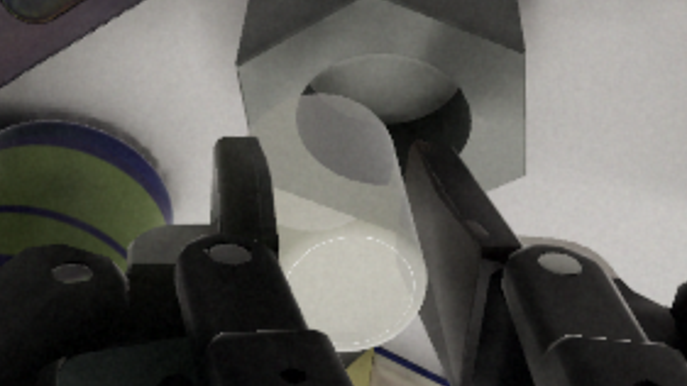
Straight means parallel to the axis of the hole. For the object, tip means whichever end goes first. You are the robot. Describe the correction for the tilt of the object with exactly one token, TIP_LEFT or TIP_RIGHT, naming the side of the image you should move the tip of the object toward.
TIP_RIGHT
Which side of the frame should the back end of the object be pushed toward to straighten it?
Left
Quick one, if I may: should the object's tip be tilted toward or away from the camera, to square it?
Toward
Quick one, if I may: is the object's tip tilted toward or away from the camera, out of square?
Away
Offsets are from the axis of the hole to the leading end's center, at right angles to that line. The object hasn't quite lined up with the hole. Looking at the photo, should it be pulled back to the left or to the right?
It should be pulled back to the right.
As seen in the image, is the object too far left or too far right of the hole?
Too far left
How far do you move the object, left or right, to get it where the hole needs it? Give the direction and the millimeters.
11.0 mm right
